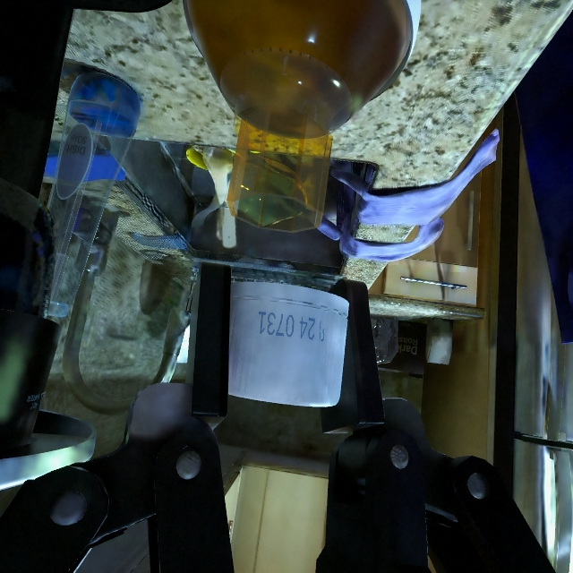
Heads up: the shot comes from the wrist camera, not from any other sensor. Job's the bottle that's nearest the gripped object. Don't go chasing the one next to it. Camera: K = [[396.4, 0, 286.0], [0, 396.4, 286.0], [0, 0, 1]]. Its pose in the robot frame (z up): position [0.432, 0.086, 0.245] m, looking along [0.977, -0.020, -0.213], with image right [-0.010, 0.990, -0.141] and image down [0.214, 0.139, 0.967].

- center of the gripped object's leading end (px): [287, 296]
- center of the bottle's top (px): [275, 214]
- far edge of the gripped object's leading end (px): [284, 305]
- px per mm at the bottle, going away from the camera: 1.5
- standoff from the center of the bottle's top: 0.020 m
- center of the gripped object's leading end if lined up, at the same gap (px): [263, 291]
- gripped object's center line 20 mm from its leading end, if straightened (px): [276, 377]
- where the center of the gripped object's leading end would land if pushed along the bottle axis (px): [298, 220]
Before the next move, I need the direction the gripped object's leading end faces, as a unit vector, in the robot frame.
[-0.02, -0.01, -1.00]
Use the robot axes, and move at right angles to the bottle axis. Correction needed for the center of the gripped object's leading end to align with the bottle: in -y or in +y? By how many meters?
-y, 0.006 m
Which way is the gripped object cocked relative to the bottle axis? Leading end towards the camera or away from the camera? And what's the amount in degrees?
towards, 1°
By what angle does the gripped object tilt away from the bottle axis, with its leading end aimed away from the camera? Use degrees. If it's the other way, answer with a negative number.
-1
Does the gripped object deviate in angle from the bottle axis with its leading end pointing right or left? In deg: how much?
left, 1°
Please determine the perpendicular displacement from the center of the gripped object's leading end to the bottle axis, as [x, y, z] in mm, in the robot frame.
[-1.5, -6.2, 0.0]
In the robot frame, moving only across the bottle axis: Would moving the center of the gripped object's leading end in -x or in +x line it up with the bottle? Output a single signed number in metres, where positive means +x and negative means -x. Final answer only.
-0.002
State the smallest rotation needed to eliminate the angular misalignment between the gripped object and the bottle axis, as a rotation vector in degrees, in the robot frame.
[1, -1, 0]
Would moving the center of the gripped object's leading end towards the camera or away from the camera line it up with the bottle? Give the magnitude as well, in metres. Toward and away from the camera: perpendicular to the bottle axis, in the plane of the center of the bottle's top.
towards, 0.001 m
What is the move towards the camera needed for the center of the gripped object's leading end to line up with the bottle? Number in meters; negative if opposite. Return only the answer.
+0.001
